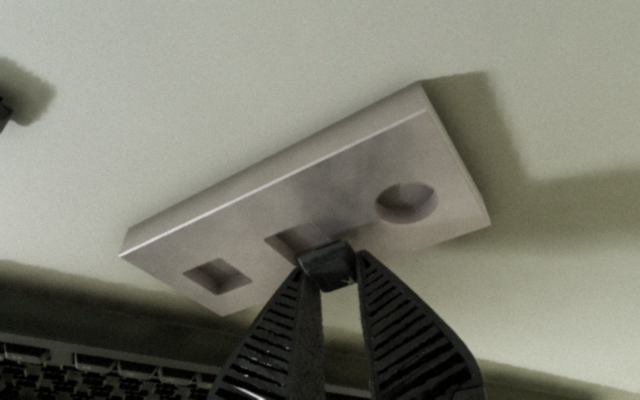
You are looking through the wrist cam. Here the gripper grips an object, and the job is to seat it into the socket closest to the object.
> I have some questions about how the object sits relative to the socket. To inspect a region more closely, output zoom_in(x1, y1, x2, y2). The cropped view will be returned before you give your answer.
zoom_in(200, 160, 400, 360)
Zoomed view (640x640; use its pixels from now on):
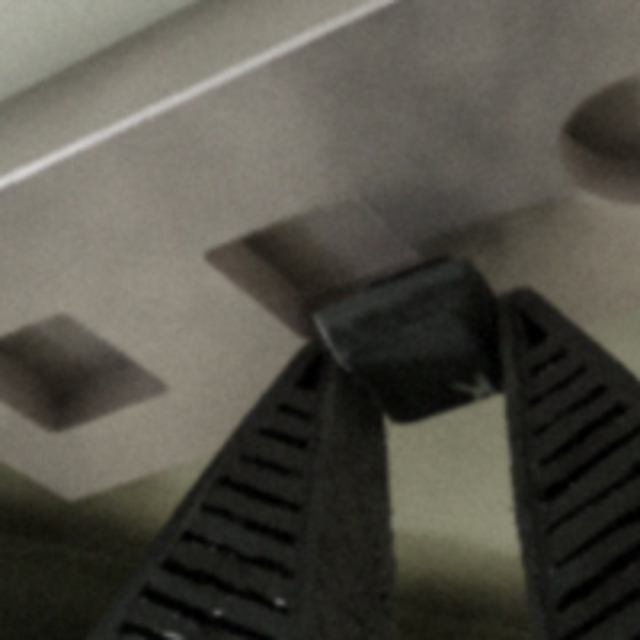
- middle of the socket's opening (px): [327, 271]
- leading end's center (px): [427, 298]
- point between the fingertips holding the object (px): [436, 321]
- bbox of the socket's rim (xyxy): [198, 190, 452, 341]
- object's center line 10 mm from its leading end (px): [428, 371]
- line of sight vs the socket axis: 54°
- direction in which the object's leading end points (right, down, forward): [0.01, -0.64, 0.77]
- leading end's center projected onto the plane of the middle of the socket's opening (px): [426, 275]
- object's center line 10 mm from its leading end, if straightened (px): [429, 379]
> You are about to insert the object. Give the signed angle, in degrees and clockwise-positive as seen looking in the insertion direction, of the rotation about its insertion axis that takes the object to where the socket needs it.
-4°
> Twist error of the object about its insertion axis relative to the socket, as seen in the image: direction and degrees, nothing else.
clockwise 4°
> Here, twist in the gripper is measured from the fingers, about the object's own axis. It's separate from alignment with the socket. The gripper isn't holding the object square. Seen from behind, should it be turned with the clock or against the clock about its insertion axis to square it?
It should be turned with the clock.
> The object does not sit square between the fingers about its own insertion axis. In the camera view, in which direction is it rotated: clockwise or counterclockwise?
Counterclockwise
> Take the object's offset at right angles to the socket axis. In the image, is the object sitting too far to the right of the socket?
Yes
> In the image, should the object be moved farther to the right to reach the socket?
No
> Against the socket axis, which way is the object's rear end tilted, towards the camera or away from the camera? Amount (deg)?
towards, 8°
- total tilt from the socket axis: 8°
